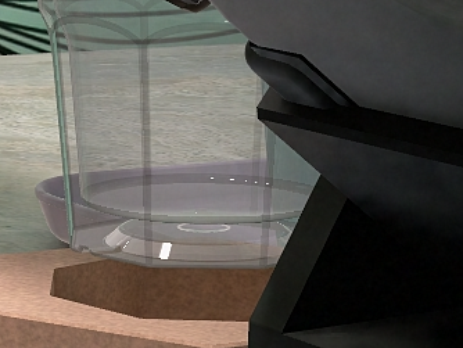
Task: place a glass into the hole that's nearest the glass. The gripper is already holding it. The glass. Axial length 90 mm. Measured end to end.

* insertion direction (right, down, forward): [-0.01, 0.98, 0.20]
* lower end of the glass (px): (203, 243)
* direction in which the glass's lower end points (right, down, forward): [0.00, 0.98, 0.20]

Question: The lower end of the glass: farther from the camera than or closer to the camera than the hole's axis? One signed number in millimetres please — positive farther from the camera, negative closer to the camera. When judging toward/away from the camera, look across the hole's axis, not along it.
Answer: 33.6

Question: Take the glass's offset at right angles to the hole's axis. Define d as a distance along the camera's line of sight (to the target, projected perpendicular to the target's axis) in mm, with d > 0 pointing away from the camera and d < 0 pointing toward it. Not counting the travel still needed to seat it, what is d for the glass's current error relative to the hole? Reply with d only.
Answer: 33.6
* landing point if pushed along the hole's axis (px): (203, 254)
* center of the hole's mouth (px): (206, 285)

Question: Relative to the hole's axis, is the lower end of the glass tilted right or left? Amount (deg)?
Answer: right, 1°
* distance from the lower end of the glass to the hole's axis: 33.7 mm
